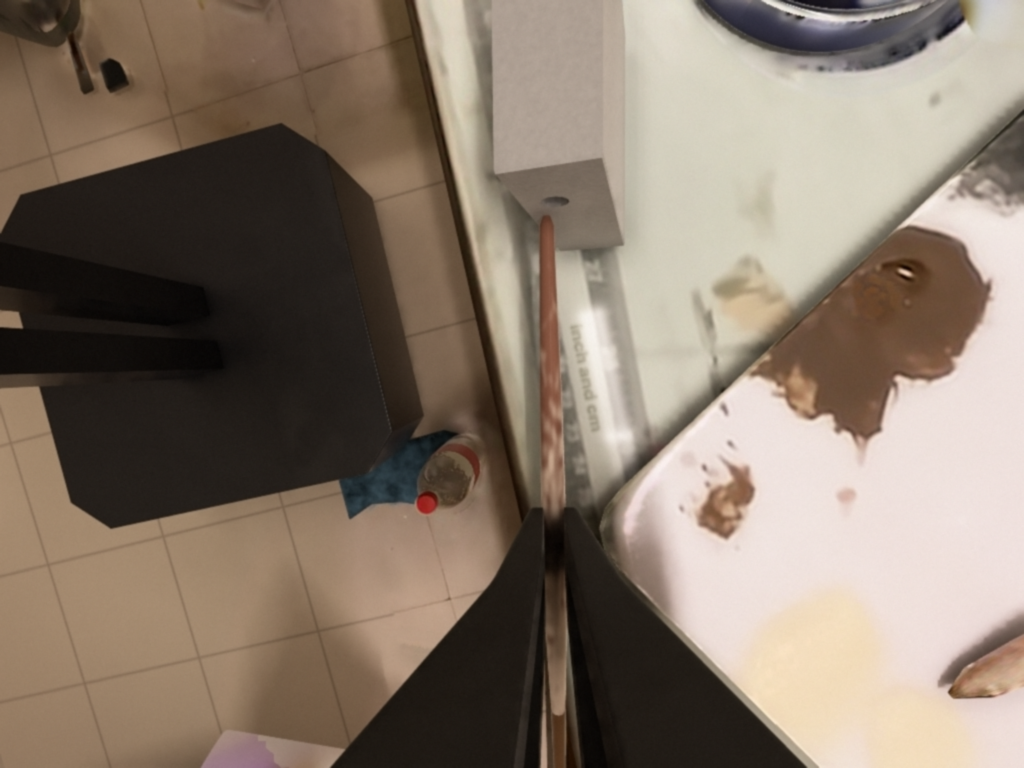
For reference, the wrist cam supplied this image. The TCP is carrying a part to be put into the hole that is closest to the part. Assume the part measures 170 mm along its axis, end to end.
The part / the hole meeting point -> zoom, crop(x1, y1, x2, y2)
crop(450, 150, 640, 340)
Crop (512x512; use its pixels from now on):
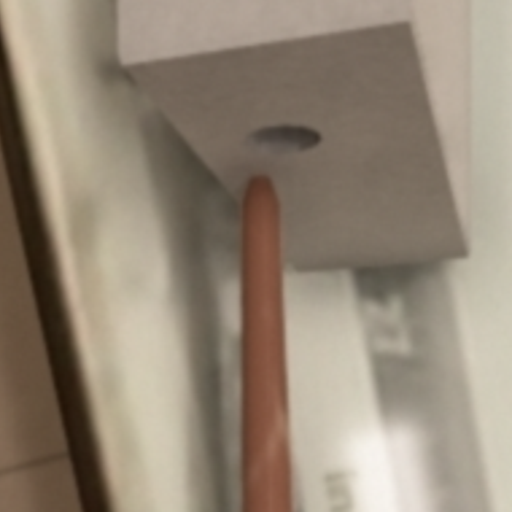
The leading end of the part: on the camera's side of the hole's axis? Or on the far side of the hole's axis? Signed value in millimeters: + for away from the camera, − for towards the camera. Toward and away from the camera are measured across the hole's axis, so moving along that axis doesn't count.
+7.4
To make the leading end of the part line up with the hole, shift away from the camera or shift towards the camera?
towards
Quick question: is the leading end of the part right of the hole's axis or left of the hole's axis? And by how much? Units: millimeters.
1.7 mm left
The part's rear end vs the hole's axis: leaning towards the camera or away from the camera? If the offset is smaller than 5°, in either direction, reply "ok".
away
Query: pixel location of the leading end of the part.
x=259, y=177
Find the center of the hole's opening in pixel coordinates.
x=282, y=140
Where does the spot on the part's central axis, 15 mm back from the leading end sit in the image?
x=264, y=368
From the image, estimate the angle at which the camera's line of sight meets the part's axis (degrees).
79.7
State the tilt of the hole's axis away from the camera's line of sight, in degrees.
70.2
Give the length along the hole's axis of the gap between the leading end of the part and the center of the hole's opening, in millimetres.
0.2
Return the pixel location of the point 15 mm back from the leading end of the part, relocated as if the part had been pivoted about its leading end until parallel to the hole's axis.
x=261, y=365
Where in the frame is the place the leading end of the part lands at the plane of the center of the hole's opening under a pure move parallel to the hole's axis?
x=259, y=175
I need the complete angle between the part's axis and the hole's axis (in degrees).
8.0
